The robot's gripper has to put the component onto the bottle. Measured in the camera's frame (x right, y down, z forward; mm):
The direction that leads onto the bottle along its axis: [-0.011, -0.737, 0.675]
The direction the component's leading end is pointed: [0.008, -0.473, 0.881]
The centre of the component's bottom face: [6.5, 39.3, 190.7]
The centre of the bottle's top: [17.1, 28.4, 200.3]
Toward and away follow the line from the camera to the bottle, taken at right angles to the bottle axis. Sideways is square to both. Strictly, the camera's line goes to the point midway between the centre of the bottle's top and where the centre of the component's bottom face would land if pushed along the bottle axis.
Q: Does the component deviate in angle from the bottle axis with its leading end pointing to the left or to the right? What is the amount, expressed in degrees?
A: 0°

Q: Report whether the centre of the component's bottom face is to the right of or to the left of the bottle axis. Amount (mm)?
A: 10.8 mm left

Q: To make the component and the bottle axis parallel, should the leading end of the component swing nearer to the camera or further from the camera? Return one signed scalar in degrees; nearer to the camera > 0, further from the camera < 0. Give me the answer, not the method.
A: 19
